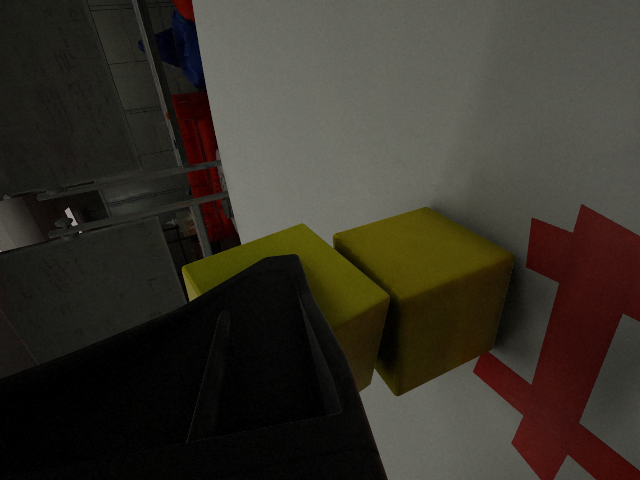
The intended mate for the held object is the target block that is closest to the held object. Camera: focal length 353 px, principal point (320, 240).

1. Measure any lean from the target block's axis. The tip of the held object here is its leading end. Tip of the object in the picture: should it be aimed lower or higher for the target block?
lower

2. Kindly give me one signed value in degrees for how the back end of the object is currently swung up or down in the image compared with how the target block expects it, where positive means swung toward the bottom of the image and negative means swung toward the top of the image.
+7°

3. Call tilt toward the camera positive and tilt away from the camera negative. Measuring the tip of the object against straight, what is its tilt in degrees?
-10°

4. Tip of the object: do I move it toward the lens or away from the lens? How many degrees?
Toward the lens, 10°

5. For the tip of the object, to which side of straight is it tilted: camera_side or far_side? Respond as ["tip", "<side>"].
["tip", "far_side"]

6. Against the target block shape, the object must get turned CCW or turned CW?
CCW

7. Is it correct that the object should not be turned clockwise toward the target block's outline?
Yes

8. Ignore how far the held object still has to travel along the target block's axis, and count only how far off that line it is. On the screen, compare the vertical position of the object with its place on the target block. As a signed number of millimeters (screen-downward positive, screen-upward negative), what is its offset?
-7 mm
